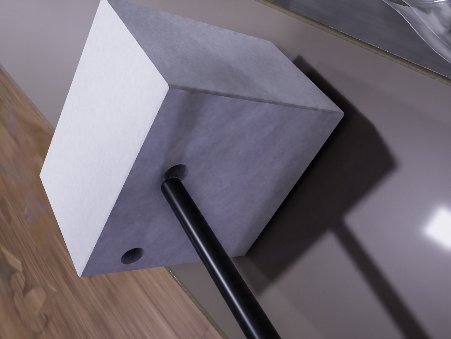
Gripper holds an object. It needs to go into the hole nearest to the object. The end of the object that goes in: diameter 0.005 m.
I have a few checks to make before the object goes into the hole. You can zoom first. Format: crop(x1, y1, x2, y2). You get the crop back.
crop(90, 150, 240, 300)
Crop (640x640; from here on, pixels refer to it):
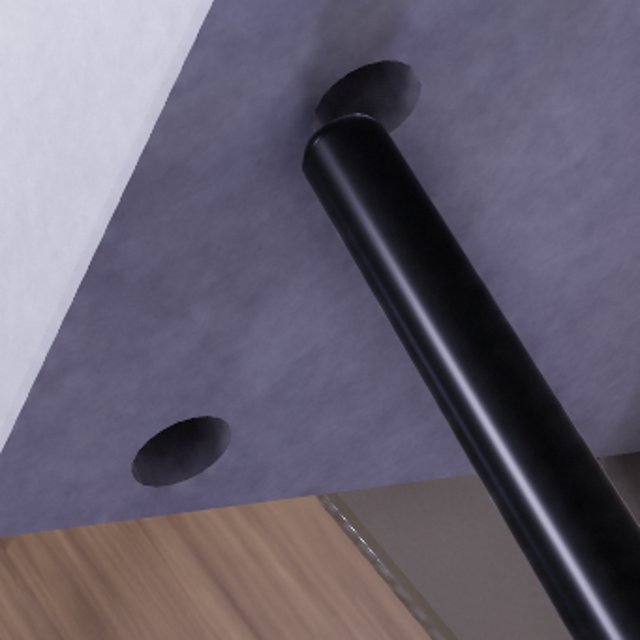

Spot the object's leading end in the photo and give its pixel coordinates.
[335, 137]

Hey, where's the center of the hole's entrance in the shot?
[367, 105]

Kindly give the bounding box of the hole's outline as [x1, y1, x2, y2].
[312, 60, 421, 148]

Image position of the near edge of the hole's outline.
[348, 73]

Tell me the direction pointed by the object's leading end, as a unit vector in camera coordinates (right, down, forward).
[-0.51, -0.72, 0.47]

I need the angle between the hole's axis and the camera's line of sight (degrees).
52°

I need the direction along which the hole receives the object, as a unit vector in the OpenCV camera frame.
[-0.48, -0.67, 0.57]

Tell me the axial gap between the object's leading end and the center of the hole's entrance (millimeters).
1.2 mm

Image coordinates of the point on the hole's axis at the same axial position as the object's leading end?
[377, 121]

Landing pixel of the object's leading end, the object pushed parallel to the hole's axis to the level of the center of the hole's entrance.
[325, 121]

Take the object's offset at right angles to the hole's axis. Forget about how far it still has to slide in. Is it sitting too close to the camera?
Yes

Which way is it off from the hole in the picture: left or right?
Left

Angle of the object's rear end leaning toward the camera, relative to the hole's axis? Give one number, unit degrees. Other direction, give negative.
-7
